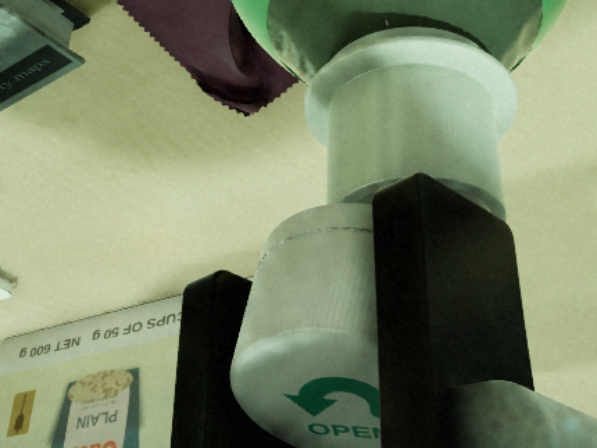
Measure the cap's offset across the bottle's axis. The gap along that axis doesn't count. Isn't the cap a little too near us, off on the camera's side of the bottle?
No
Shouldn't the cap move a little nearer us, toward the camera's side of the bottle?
Yes
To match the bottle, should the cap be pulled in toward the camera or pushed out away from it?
Pulled in
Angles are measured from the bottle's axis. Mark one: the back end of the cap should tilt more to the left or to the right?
right
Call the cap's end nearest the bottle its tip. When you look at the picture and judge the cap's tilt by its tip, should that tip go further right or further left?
The tip should go further left.
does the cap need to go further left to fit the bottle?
no
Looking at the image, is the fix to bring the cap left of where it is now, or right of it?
The fix is to bring it right.
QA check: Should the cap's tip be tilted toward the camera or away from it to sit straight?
The tip should be tilted 12.2° toward the camera.
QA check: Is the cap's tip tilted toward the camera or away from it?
The tip is tilted 12.2° away from the camera.
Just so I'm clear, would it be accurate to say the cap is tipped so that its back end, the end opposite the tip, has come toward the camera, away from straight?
Yes
